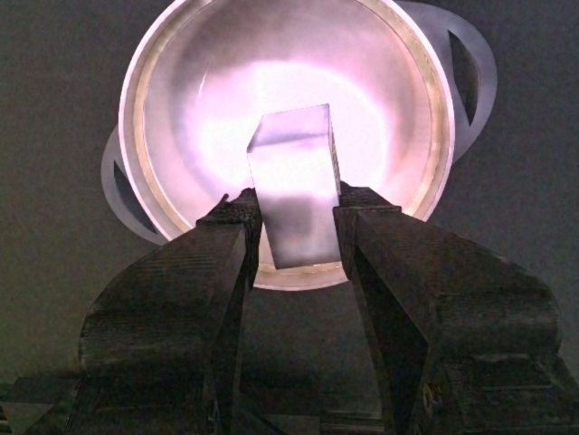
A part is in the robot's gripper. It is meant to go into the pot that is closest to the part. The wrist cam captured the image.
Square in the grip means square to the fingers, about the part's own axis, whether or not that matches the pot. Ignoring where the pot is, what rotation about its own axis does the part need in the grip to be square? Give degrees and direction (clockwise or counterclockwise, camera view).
10° clockwise
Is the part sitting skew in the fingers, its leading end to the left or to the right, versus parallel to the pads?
right
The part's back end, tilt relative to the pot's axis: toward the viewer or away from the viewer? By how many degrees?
1 degree away
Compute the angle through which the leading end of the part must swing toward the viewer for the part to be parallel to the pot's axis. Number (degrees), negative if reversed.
-1
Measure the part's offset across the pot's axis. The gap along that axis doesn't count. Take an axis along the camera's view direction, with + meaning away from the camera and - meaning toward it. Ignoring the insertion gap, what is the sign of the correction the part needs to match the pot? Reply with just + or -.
-
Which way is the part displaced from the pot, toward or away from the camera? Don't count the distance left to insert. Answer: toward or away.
away
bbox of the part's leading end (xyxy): [263, 101, 345, 215]
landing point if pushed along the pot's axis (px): (306, 159)
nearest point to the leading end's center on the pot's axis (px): (283, 155)
